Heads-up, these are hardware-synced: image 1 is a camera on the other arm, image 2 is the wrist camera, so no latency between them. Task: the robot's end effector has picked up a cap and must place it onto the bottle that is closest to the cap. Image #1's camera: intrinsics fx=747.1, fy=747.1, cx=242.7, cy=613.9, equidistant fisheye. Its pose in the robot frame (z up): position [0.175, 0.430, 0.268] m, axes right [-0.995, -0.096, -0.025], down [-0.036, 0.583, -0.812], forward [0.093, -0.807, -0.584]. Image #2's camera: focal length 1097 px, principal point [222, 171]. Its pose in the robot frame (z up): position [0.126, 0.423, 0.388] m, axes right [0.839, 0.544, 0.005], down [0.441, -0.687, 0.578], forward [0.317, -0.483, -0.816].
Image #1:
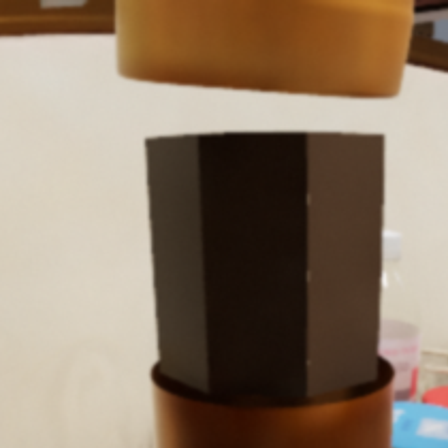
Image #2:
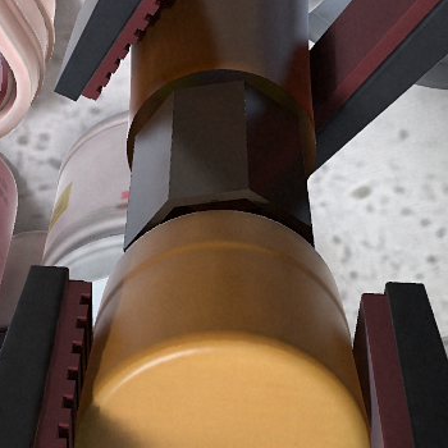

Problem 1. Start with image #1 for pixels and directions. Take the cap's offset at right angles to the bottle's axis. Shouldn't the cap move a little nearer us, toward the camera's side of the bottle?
Yes
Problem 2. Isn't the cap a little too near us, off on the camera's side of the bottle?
No
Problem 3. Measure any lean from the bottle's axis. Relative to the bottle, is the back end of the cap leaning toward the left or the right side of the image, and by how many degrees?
Toward the right side, 6 degrees
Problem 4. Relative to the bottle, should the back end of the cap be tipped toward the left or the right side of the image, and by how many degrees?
Toward the left side, 6 degrees
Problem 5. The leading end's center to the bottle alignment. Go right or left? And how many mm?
Right, 1.0 mm
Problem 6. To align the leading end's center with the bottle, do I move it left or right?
Right
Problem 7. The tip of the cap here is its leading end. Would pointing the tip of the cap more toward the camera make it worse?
No
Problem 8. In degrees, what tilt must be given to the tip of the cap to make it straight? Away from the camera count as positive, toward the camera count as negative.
-10°
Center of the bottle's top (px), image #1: [268, 132]
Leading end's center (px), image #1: [258, 78]
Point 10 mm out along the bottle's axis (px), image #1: [266, 51]
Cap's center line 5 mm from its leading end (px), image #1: [261, 39]
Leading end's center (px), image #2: [221, 316]
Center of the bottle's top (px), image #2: [222, 270]
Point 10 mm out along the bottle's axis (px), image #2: [222, 318]
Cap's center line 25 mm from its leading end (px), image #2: [221, 429]
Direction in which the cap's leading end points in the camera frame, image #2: [0.00, -0.40, 0.92]
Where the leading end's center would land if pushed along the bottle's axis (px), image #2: [221, 283]
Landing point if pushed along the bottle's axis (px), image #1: [259, 132]
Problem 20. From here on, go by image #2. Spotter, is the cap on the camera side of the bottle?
No
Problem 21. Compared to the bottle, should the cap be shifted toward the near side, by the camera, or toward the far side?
Toward the near side, 2.5 mm.
